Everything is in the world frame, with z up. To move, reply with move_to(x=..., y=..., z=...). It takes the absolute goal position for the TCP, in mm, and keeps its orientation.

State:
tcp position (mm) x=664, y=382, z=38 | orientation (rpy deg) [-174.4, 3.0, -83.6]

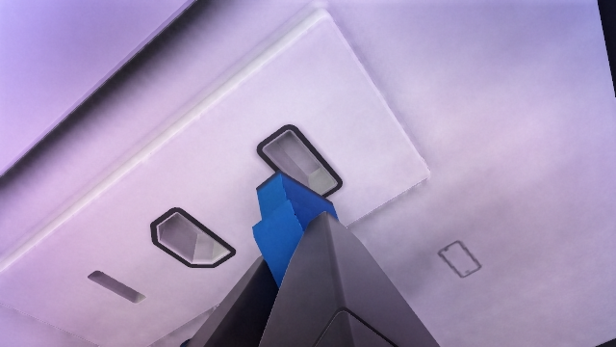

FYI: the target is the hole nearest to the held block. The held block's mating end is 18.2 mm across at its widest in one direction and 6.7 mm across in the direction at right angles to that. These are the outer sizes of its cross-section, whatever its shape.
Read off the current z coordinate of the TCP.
38 mm

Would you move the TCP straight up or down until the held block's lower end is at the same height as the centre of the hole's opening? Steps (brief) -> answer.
Now at x=664, y=382, z=38
Move by x=0, y=0, z=-10
x: 664 + 0 = 664
y: 382 + 0 = 382
z: 38 - 10 = 28
Final answer: move_to(x=664, y=382, z=28)
